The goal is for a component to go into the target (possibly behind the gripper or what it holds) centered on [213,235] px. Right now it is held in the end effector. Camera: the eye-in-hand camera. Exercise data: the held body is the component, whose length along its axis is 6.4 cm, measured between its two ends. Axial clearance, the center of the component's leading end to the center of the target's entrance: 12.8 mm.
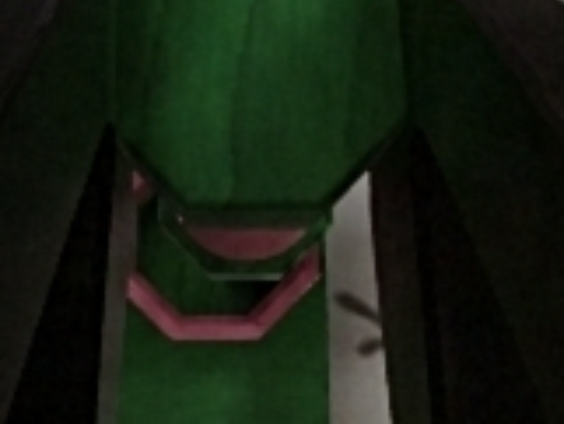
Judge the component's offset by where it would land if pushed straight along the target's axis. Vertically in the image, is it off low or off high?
High
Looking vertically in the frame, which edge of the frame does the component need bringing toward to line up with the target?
The bottom edge
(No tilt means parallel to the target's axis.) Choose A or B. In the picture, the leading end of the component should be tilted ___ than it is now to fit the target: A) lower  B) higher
B
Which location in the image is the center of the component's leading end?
[245, 202]
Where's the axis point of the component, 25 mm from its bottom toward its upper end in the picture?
[247, 165]
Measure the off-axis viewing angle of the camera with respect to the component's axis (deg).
9
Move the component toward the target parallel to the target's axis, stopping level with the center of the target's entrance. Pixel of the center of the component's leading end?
[245, 210]
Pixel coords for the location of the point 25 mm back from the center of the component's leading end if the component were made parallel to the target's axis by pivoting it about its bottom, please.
[245, 178]
